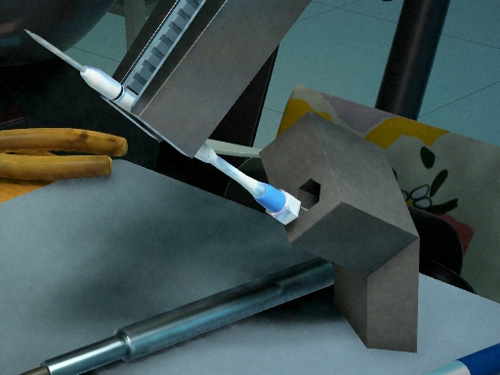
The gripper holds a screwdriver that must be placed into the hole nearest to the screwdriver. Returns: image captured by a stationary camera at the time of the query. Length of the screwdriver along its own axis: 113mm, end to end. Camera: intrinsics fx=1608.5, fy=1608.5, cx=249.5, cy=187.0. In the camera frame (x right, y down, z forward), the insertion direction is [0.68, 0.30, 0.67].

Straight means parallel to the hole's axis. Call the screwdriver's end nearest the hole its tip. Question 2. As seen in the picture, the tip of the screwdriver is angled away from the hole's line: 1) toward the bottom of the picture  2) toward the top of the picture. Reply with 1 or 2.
1
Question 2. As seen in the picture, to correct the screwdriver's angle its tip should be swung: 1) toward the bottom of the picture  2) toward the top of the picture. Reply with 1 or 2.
2
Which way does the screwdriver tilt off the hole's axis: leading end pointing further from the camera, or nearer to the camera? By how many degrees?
0 degrees
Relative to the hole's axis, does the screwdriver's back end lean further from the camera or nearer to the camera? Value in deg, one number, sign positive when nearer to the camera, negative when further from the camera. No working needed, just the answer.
0
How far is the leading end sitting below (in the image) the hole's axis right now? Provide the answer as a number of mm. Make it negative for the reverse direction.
6.9
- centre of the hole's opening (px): (308, 194)
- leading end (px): (289, 210)
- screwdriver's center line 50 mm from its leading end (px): (182, 137)
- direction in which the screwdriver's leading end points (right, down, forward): [0.61, 0.42, 0.67]
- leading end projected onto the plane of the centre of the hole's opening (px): (298, 215)
